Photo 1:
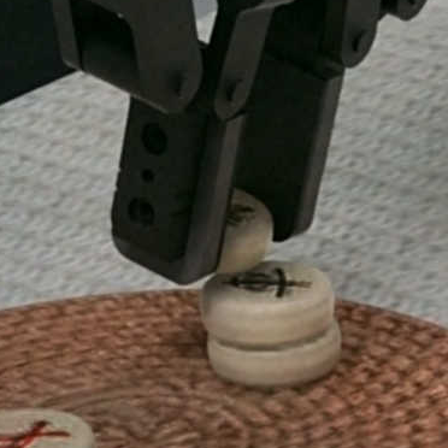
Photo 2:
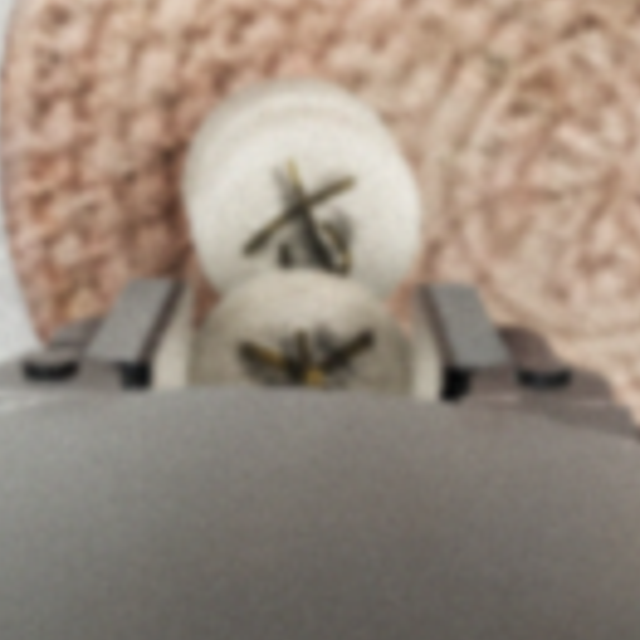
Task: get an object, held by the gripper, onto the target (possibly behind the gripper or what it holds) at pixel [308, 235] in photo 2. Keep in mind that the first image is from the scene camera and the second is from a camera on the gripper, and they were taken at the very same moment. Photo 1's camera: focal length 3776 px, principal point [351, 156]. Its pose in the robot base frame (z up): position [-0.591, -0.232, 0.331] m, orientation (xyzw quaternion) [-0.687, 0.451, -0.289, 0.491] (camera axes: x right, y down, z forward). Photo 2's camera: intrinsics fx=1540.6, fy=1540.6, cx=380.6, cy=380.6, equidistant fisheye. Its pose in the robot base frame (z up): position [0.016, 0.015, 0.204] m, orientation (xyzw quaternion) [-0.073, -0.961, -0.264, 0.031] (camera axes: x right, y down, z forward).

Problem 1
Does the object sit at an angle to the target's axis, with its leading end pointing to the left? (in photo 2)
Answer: no

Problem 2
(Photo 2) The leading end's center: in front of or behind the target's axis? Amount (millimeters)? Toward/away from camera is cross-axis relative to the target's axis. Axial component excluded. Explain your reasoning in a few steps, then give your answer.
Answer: Photo 2: leading end at [300, 377], target at [308, 235]
Photo 1: leading end at [202, 246], target at [265, 282]
Let g be the gap along the axis, d the offset away from photo 2's camera, and s the offset to the right in photo 2
s ≈ -2.8 mm
In photo 2 it looks 16.0 mm out along the axis: 0.42 g + 0.91 d + 0.02 s = 16.0
In photo 1 it looks 8.0 mm out along the axis: 0.92 g + 0.19 d - 0.33 s = 8.0
Solving: g = 4.5 mm, d = 15.6 mm
So: behind, 15.6 mm

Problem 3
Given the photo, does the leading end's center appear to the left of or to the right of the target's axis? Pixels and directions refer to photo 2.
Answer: left

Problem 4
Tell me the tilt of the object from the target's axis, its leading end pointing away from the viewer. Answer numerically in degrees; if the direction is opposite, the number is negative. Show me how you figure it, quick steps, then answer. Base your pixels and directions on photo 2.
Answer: If it were straight, the object would be seen about 30° from end-on
It's seen about 16° from end-on
Its tail end leans 30 - 16 = 14° toward the viewer, so its leading end points away from the viewer
So: 14
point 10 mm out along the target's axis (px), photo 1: [263, 235]
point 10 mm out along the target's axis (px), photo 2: [313, 274]
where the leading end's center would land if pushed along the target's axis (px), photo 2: [298, 358]
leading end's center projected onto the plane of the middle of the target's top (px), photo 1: [203, 266]

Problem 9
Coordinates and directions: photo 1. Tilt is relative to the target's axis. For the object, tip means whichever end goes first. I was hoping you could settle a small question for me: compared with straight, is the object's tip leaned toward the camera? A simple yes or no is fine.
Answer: No
